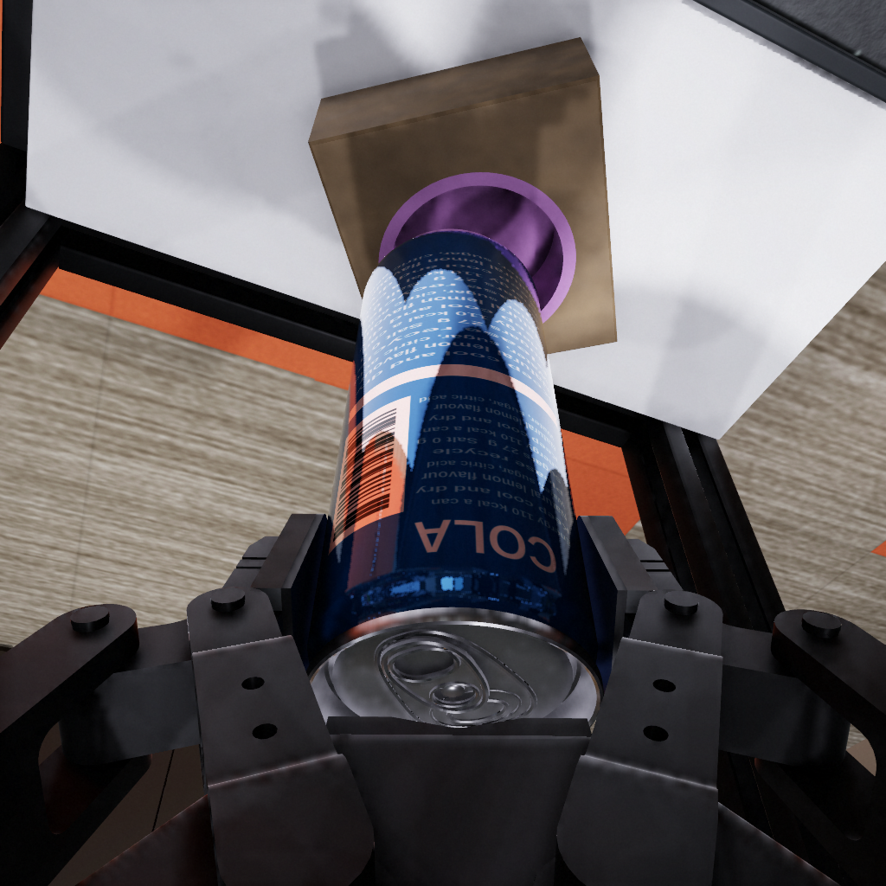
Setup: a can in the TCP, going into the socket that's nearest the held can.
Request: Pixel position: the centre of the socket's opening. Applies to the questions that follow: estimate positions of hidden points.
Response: (477, 268)

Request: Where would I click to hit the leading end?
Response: (450, 298)

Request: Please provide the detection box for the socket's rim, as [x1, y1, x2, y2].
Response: [391, 185, 562, 338]

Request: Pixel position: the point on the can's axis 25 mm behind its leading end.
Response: (450, 345)

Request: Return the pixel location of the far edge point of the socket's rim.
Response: (480, 338)

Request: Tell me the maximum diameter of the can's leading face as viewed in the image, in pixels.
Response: 153

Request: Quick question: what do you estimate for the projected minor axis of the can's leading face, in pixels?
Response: 133

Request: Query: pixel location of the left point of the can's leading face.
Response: (374, 302)

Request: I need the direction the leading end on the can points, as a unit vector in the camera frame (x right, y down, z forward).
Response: [0.00, -0.67, 0.74]

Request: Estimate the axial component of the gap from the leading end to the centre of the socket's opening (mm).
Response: 14.5

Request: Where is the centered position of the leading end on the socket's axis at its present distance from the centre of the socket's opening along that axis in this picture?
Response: (479, 292)

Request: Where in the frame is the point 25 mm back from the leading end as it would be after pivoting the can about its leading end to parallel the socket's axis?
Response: (452, 347)

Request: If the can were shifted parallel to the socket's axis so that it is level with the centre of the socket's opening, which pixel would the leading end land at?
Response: (449, 273)

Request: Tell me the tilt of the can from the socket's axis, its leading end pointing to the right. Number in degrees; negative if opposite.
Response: +1

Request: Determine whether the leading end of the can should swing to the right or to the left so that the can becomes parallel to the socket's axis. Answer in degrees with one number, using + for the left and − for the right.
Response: +1

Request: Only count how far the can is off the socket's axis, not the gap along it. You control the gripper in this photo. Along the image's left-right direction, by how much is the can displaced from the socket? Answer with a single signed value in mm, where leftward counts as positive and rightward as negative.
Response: +8.9 mm

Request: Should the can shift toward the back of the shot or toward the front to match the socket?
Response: Toward the front

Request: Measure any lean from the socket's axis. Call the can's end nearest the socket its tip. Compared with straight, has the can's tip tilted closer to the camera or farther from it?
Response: Farther from the camera.

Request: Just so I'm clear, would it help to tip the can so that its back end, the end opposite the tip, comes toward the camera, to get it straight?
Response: No

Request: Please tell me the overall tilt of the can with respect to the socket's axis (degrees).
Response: 2
